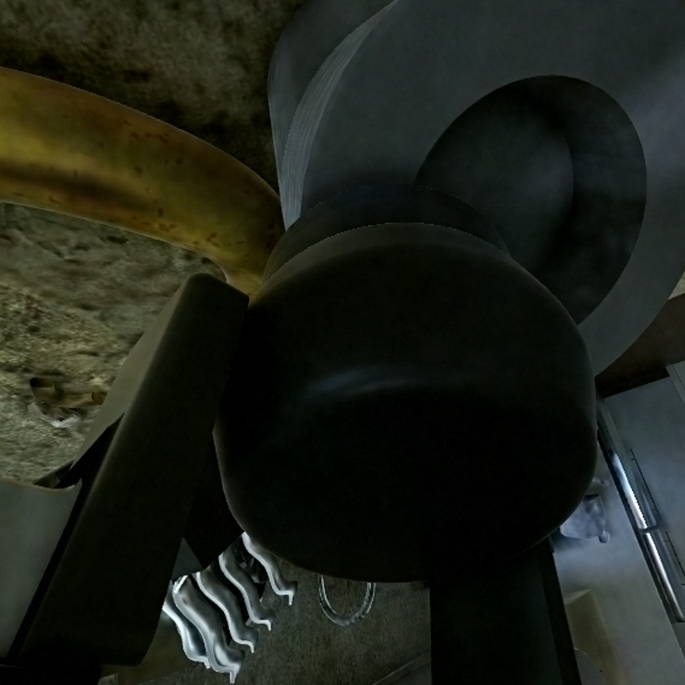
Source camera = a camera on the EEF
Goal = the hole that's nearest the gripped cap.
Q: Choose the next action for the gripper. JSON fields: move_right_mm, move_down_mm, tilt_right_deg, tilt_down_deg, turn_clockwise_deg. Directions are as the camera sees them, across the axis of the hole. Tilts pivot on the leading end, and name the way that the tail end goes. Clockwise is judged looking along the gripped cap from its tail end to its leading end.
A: {"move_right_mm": 32.8, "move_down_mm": -10.1, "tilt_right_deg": 12, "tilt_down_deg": -12, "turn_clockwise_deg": 0}
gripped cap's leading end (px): (389, 310)
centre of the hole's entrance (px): (528, 236)
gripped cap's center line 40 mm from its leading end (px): (411, 493)
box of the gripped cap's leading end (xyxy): [261, 182, 515, 399]
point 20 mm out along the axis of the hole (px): (591, 262)
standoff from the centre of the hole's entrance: 7.6 mm
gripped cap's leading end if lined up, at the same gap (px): (549, 245)
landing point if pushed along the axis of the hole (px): (379, 297)
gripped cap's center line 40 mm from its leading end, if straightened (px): (486, 437)
